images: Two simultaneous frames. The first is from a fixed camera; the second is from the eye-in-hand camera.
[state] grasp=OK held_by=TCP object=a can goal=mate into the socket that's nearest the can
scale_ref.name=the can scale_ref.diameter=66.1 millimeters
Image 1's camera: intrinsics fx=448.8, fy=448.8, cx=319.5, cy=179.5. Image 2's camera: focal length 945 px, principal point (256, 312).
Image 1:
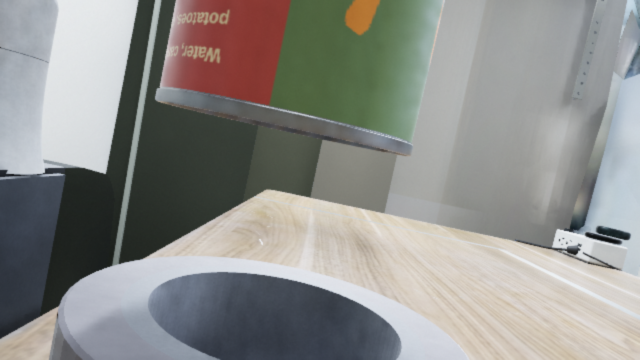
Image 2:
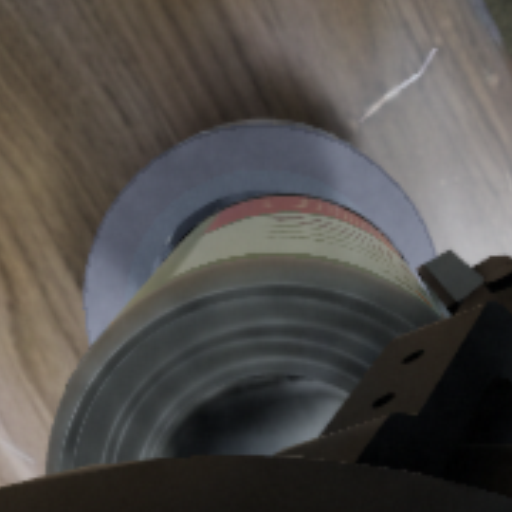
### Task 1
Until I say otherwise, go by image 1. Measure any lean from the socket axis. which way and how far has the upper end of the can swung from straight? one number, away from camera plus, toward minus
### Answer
-2°

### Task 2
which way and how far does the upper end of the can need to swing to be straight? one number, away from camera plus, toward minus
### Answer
+2°

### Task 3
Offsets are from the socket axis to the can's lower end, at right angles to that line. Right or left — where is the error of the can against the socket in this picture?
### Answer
Left
